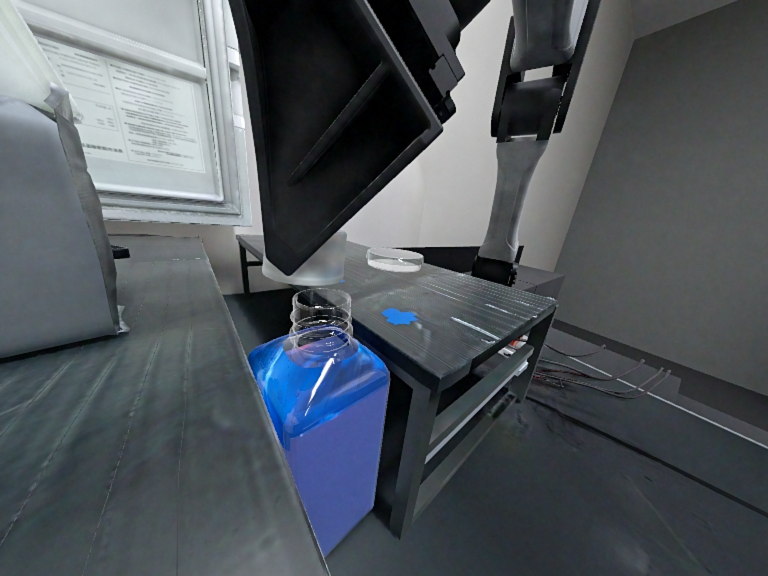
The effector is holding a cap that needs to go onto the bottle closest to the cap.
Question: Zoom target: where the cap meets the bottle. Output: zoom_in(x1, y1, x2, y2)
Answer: zoom_in(200, 200, 390, 390)
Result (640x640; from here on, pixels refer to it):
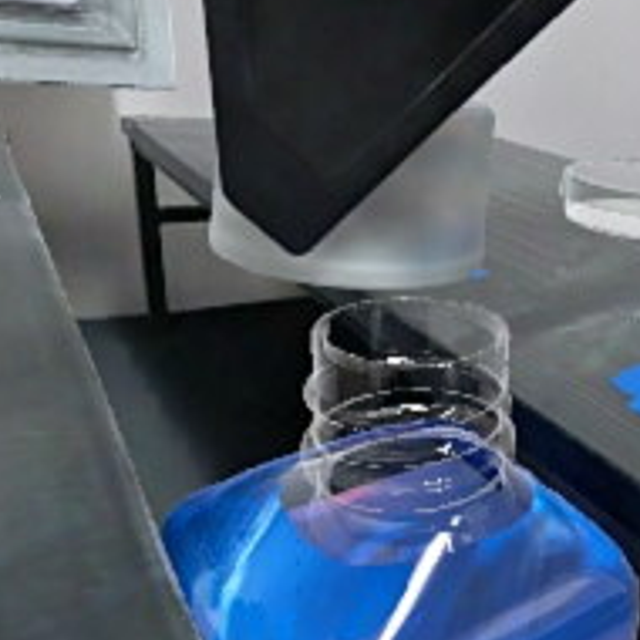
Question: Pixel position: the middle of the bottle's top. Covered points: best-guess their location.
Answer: (413, 326)
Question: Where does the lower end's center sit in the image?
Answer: (353, 250)
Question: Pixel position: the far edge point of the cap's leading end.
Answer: (358, 220)
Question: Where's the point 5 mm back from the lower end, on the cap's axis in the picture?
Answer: (356, 219)
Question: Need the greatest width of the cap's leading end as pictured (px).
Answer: 274
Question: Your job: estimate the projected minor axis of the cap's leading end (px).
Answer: 69
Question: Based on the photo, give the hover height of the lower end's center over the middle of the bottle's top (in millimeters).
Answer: 15.2
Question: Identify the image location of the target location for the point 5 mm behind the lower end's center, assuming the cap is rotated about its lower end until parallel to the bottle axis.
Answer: (353, 219)
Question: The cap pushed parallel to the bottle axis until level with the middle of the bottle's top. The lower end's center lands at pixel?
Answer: (354, 338)
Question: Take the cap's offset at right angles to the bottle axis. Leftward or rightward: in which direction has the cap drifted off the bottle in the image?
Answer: Leftward
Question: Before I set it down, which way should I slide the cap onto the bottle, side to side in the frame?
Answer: Right
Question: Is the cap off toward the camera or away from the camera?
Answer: toward the camera
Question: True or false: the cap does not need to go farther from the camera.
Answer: False
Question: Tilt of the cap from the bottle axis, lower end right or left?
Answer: Left
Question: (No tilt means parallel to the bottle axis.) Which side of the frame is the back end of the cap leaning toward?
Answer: Right
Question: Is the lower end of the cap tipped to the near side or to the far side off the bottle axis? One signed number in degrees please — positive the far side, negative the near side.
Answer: -0.5
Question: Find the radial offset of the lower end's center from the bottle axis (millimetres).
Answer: 10.8
